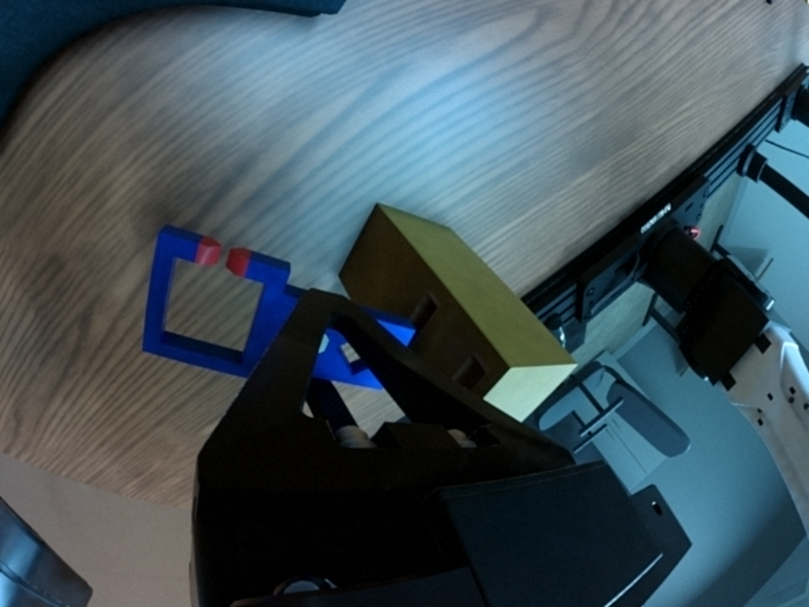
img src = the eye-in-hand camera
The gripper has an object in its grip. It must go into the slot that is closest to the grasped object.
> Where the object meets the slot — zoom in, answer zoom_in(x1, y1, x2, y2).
zoom_in(80, 177, 510, 607)
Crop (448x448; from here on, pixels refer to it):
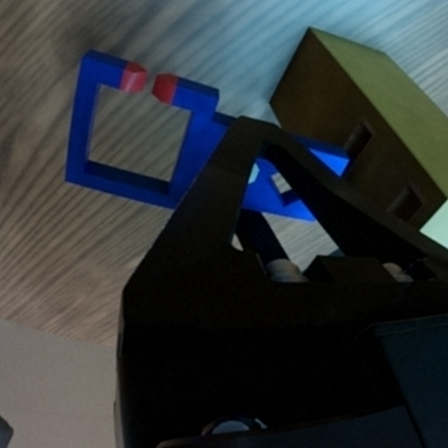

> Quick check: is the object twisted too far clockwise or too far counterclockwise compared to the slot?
counterclockwise

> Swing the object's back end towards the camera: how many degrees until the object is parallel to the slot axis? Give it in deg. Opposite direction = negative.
12

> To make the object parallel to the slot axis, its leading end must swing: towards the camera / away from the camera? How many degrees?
12 degrees away

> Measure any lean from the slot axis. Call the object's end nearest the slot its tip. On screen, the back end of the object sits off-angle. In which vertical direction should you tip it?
Down

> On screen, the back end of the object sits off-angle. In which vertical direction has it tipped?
Up

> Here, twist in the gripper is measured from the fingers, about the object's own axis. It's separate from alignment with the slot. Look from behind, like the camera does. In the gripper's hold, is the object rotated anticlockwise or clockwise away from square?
It's rotated anticlockwise by 7 degrees.

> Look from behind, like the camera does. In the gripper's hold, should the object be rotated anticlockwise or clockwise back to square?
It should be rotated clockwise by 7 degrees.

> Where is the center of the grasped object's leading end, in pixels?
[328, 186]

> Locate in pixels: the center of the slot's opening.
[345, 158]

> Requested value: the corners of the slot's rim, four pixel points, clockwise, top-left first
[361, 120], [372, 135], [331, 194], [322, 178]

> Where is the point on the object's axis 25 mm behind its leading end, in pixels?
[261, 170]

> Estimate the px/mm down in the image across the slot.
2.8

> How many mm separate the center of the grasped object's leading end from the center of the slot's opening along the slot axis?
7.1 mm

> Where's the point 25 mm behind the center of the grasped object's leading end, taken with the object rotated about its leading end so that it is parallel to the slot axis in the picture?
[265, 184]

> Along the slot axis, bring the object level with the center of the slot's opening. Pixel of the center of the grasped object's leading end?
[344, 186]
